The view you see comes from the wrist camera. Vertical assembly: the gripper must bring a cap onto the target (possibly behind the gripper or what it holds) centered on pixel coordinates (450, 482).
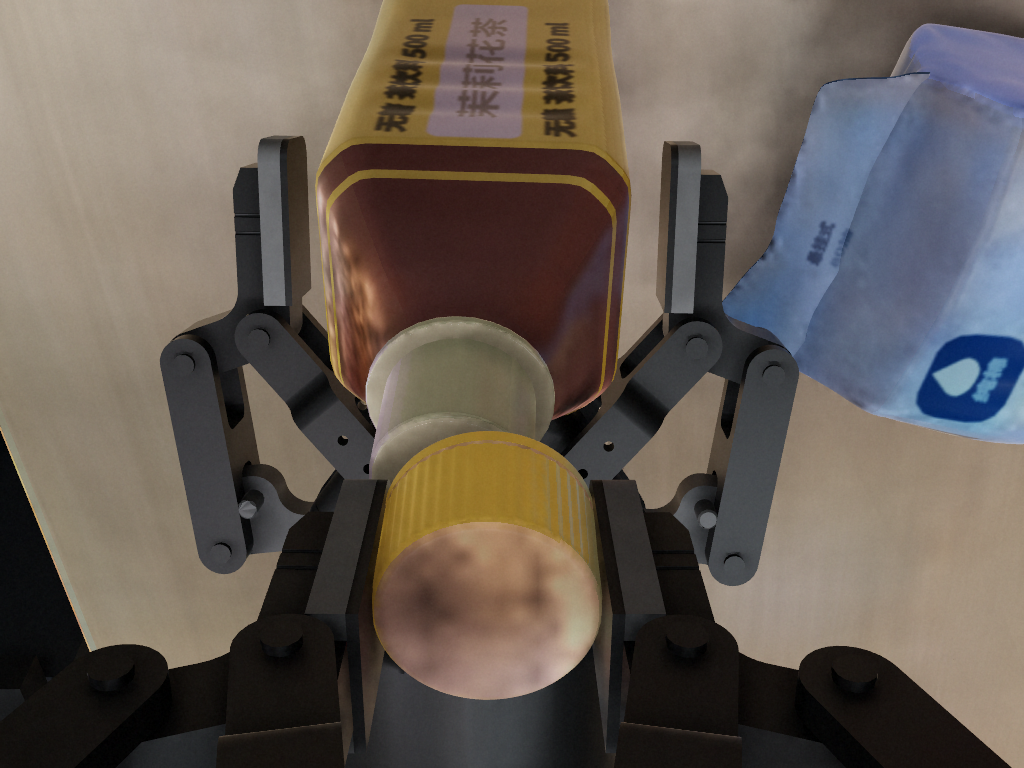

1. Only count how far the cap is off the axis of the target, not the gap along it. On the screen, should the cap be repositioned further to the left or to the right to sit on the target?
It should be repositioned further to the left.
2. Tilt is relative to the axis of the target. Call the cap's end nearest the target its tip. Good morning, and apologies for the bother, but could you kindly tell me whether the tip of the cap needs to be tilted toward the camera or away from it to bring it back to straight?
Toward
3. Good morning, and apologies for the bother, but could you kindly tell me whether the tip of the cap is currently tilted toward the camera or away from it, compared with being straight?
Away
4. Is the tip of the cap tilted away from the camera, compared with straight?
Yes
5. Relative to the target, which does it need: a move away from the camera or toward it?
toward
